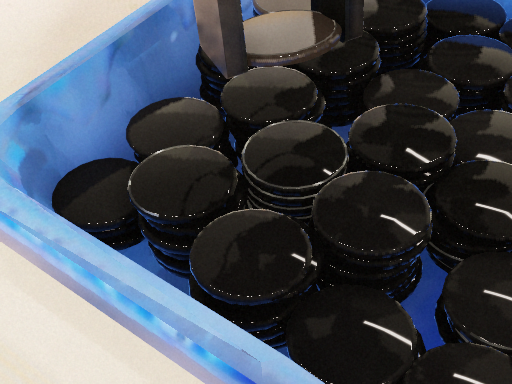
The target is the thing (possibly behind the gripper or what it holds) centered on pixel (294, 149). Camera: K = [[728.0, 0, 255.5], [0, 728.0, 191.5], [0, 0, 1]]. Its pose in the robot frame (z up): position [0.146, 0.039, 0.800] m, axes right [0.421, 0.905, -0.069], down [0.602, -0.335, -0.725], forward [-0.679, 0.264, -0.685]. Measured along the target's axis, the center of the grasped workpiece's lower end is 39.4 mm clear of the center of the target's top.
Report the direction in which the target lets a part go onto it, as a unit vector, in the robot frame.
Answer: [0.00, 0.00, -1.00]
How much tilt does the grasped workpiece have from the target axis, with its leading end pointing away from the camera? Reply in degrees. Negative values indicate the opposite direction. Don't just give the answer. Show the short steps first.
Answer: If it were straight, the grasped workpiece would be seen about 58° from end-on
It's seen about 67° from end-on
Its tail end leans 67 - 58 = 9° away from the camera, so its leading end points towards the camera
Answer: -9
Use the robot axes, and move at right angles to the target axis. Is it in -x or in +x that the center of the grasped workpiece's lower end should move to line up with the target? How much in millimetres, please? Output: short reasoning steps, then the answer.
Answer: Move right ≈ 2.4 mm, along [0.43, 0.90, 0.00]
Move away from the camera ≈ -5.1 mm, along [-0.90, 0.43, 0.00]
x: 2.4 × 0.43 + -5.1 × -0.9 = 5.6 mm
Answer: +x, 5.6 mm
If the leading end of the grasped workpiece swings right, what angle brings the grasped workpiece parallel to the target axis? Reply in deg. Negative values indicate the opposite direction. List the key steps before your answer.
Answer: Leading end at (281, 41)
10 mm back along its center line: (277, 10)
If it were straight, that would be at (280, 12)
The difference has a component of 2.4 px left
At about 3.35 px/mm, that's 2.4 / 3.35 = 0.7 mm
Its tail end leans asin(0.7 / 10) = 4° that way, so its leading end points right
Answer: -4
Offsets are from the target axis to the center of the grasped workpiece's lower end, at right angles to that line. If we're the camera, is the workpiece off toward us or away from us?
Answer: away from us
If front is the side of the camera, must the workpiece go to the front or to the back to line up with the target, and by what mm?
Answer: To the front, 5.1 mm.
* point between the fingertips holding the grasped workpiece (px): (282, 44)
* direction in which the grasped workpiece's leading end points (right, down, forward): [0.14, 0.82, 0.56]
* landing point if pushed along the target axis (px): (286, 140)
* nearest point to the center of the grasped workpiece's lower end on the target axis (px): (290, 49)
